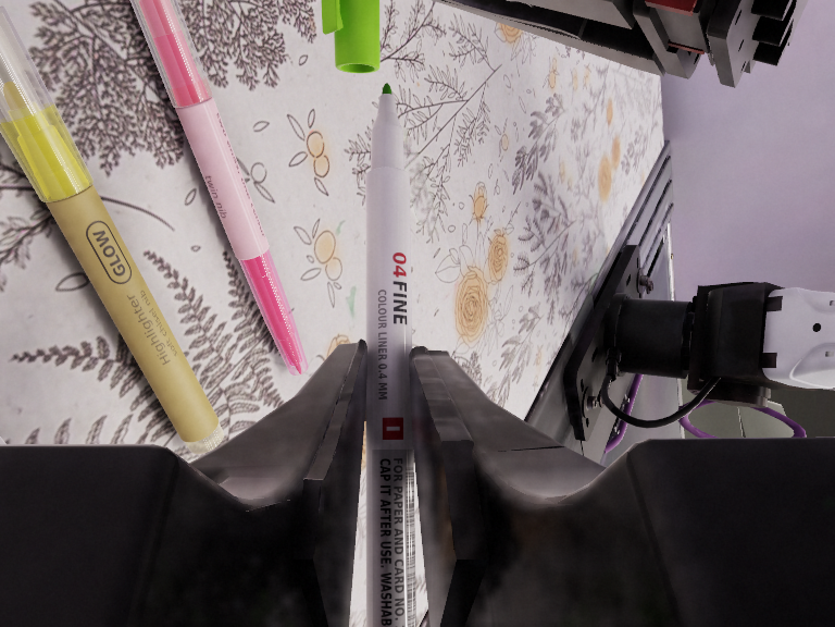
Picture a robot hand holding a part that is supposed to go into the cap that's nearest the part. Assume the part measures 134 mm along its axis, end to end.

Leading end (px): (386, 83)
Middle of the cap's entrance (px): (357, 68)
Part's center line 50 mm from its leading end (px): (388, 286)
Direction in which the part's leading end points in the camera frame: [-0.02, -0.98, 0.20]
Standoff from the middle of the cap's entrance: 5.2 mm
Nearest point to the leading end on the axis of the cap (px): (357, 89)
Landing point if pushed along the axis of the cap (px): (386, 60)

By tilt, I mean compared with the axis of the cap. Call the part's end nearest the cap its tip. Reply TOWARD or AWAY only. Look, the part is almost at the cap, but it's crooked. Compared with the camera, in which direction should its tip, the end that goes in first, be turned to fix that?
TOWARD

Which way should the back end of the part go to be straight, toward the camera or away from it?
Away from the camera, by 19°.

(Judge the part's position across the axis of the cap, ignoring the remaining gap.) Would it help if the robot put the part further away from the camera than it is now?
Yes

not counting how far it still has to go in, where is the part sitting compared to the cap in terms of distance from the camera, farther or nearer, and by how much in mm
nearer, 7.9 mm

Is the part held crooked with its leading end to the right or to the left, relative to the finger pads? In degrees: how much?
0°

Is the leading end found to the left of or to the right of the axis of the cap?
Right
